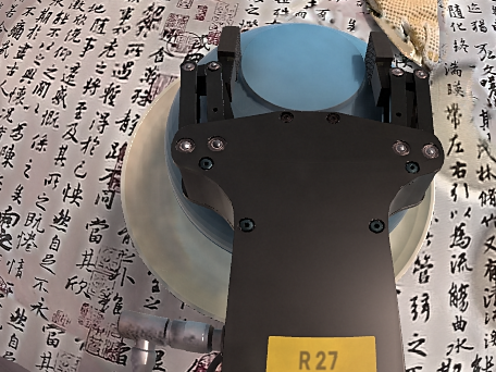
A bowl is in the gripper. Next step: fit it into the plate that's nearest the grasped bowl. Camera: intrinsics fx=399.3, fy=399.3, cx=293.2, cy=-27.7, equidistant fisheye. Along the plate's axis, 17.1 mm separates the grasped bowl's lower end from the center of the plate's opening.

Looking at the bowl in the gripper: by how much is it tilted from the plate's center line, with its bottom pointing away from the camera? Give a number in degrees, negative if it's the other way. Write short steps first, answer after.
Bottom at (294, 149)
50 mm back along its center line: (299, 96)
If it were straight, that would be at (297, 111)
The difference has a component of 15.7 px farther from the camera
At about 1.73 px/mm, that's 15.7 / 1.73 = 9.1 mm
Its top leans asin(9.1 / 50) = 10° that way, so its bottom points closer to the camera
Answer: -10

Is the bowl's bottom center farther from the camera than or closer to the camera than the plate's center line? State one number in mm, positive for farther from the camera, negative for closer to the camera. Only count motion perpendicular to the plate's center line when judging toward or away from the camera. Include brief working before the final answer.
Bottom at (294, 149), plate at (276, 171)
Gap along the axis ≈ 17.1 mm
Pushed straight in, it lands at (294, 159)
Its miss has a component of 12.5 px farther from the camera
Scale that way ≈ 1.45 px/mm
Offset = 12.5 / 1.45 = 8.6 mm
Answer: 8.6

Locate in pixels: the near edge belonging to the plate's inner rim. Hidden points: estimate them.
(271, 326)

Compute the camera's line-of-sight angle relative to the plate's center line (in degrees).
19 degrees

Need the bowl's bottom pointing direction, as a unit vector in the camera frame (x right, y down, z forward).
[-0.05, 0.85, 0.52]

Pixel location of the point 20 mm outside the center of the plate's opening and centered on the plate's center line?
(276, 160)

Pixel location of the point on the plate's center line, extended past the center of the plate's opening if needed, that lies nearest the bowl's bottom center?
(276, 162)
